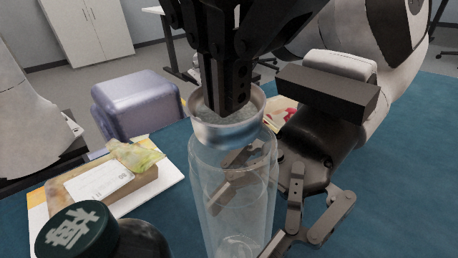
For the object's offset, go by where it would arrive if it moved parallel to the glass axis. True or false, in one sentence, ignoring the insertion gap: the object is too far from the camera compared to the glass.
True, it is too far from the camera.
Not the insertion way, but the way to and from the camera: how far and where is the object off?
7.7 mm too far from the camera
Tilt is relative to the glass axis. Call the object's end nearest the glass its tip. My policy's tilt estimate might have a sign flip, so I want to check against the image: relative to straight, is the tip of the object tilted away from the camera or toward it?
The tip is tilted away from the camera.
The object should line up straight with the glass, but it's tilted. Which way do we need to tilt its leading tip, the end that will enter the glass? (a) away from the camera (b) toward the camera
b
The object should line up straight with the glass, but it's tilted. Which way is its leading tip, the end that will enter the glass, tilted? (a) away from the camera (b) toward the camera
a
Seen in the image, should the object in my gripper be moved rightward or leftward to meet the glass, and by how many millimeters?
Rightward, 2.3 mm
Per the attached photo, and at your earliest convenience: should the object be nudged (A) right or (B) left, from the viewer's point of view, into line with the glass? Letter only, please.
A
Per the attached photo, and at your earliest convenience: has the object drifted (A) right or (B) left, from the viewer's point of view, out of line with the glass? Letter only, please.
B
